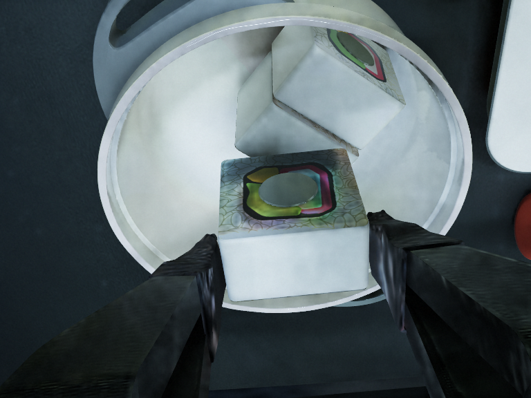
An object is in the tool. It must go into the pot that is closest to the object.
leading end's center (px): (285, 183)
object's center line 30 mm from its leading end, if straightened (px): (293, 253)
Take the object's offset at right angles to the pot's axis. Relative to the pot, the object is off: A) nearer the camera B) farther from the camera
A
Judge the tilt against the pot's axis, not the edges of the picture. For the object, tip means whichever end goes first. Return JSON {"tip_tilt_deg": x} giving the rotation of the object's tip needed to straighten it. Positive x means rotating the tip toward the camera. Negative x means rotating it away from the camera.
{"tip_tilt_deg": 5}
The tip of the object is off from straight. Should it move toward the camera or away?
toward
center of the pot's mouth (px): (285, 195)
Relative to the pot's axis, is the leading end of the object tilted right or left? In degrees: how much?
left, 1 degree
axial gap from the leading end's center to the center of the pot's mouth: 2.9 mm
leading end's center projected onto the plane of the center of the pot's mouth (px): (285, 177)
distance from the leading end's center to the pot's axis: 7.0 mm
